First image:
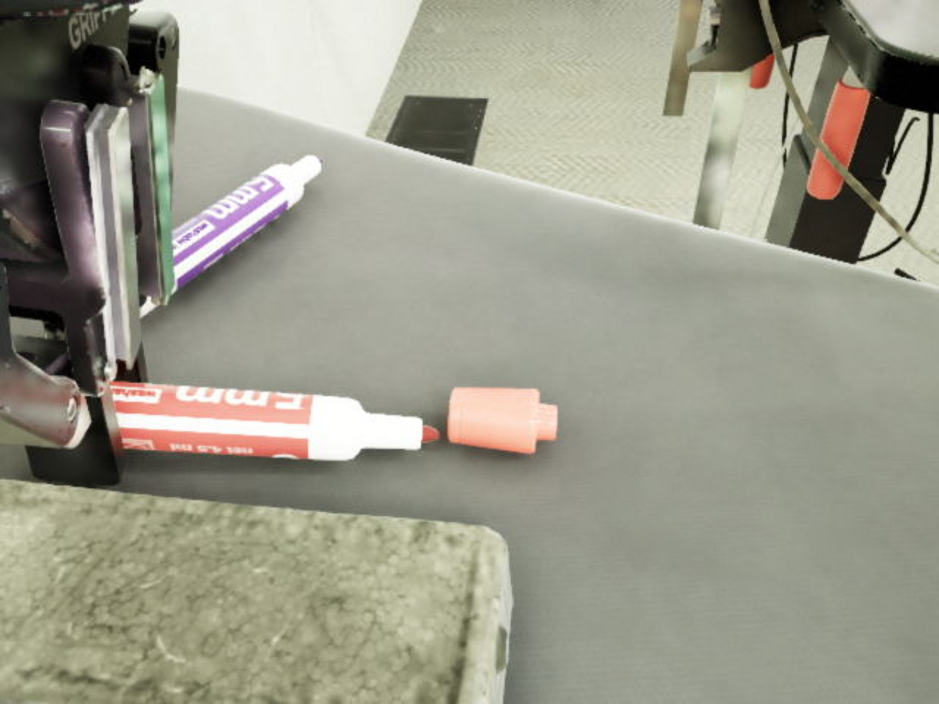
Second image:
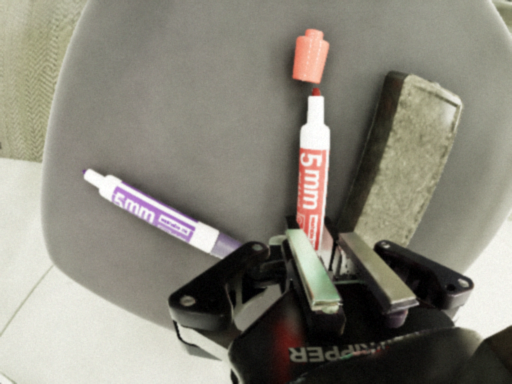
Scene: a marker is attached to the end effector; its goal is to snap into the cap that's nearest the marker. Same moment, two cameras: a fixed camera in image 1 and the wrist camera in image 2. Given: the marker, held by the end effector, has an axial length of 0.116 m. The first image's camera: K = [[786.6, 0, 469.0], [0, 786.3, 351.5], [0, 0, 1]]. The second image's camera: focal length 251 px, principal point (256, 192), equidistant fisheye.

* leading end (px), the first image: (438, 434)
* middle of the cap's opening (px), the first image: (451, 414)
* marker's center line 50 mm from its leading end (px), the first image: (256, 423)
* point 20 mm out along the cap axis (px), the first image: (382, 409)
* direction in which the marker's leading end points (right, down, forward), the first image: [0.99, 0.07, 0.12]
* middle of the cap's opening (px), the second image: (306, 80)
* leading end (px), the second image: (316, 87)
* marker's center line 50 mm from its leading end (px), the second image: (313, 172)
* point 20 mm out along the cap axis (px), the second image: (299, 114)
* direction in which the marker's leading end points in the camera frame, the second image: [-0.01, -0.95, -0.31]
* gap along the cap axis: 2.7 mm
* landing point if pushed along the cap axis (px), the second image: (316, 83)
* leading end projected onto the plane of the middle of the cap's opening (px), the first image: (448, 435)
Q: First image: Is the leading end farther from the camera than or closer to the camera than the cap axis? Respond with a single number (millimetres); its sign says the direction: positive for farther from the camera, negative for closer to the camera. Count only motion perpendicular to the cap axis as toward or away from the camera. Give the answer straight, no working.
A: -3.5
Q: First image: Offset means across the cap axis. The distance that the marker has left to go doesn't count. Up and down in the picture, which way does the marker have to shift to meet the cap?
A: Up
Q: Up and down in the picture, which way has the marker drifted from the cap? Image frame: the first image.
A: Down
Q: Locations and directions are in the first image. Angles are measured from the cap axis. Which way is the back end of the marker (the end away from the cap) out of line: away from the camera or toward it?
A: Toward it
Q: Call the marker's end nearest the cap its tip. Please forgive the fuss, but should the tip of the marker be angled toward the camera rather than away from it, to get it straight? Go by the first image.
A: Yes
